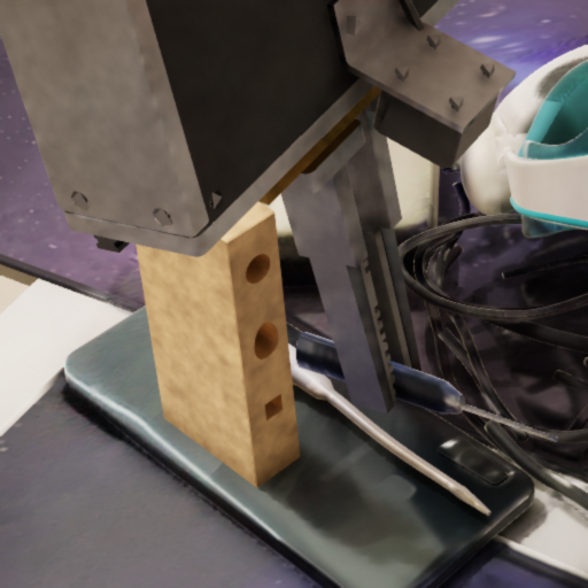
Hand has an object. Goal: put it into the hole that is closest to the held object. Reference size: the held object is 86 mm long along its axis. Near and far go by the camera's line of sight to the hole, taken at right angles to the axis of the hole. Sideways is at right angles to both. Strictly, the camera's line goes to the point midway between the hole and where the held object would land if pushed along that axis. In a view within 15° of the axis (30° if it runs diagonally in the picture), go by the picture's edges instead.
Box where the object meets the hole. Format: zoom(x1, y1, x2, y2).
zoom(230, 220, 510, 500)
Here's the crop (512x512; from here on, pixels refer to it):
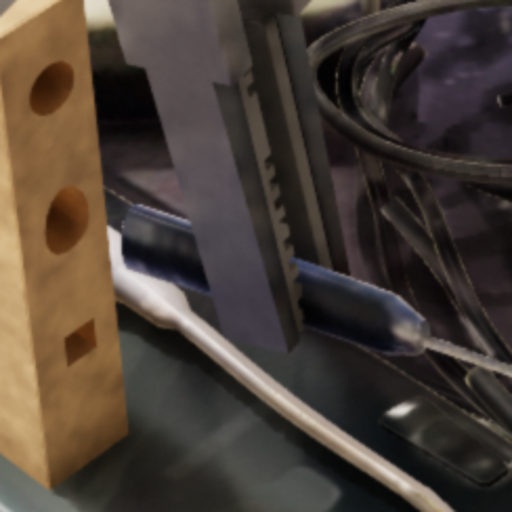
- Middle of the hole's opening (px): (66, 219)
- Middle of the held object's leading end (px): (131, 234)
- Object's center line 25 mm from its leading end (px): (261, 279)
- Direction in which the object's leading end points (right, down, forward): [-0.84, -0.27, 0.47]
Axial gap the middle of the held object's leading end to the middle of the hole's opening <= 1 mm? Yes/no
No
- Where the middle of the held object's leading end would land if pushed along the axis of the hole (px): (61, 189)
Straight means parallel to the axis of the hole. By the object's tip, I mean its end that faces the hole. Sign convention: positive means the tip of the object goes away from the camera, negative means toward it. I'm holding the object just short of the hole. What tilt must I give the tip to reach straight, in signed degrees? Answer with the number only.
7
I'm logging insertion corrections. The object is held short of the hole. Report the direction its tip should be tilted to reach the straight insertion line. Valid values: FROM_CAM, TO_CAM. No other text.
FROM_CAM
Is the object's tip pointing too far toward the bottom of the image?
Yes
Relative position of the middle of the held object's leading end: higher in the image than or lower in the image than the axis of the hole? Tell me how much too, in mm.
3.8 mm higher
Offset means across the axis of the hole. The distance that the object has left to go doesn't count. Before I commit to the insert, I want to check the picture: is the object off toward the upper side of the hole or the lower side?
It's off toward the upper side in the picture.
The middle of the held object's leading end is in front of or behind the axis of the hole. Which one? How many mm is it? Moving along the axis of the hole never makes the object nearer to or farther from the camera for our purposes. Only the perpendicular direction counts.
5.9 mm in front
